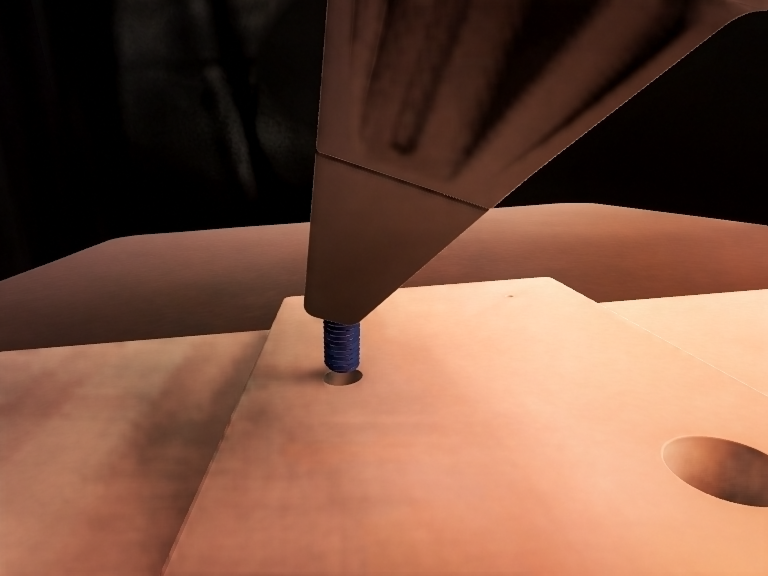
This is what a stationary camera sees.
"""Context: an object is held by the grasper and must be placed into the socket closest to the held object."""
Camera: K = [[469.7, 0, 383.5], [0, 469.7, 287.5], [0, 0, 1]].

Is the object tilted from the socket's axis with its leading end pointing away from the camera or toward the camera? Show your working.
If it were straight, the object would be seen about 66° from end-on
It's seen about 53° from end-on
Its tail end leans 66 - 53 = 13° toward the camera, so its leading end points away from the camera
=> away
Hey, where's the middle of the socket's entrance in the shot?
[342, 376]
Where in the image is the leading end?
[341, 362]
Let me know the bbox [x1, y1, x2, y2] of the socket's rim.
[323, 368, 362, 384]
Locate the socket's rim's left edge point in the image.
[323, 378]
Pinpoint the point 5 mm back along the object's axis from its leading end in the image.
[341, 344]
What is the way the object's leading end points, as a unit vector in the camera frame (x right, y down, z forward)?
[-0.04, 0.88, 0.47]
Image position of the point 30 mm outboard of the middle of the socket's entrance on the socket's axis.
[331, 249]
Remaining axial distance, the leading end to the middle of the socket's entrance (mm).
3.4 mm
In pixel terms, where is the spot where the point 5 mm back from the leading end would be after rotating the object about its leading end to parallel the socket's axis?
[340, 342]
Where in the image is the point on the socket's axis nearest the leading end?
[341, 362]
